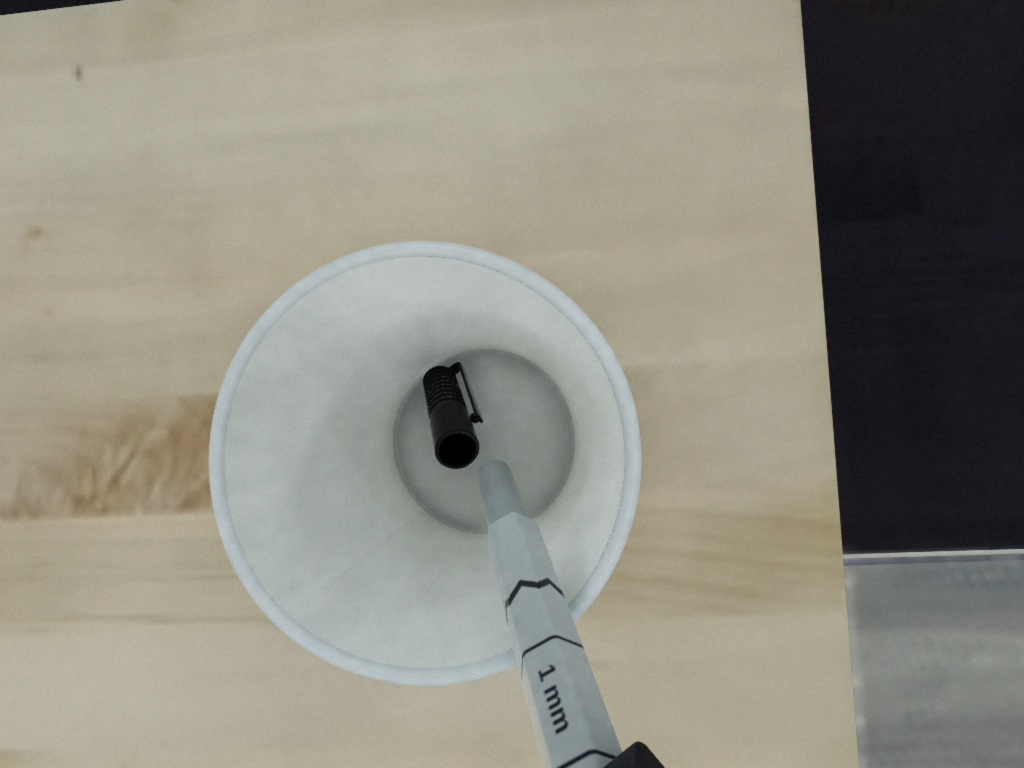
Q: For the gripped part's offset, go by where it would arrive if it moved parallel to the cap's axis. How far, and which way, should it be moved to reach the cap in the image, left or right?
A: 7.2 mm left
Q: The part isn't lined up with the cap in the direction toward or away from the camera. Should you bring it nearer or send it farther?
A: Farther
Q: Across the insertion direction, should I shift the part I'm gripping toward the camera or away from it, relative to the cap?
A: I should shift it away from the camera.
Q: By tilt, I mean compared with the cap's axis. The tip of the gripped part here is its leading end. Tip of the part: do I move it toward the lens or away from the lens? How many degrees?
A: Toward the lens, 4°
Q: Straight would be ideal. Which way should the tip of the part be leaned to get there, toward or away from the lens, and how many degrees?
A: Toward the lens, 4°
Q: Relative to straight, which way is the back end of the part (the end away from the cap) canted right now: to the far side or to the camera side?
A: Camera side
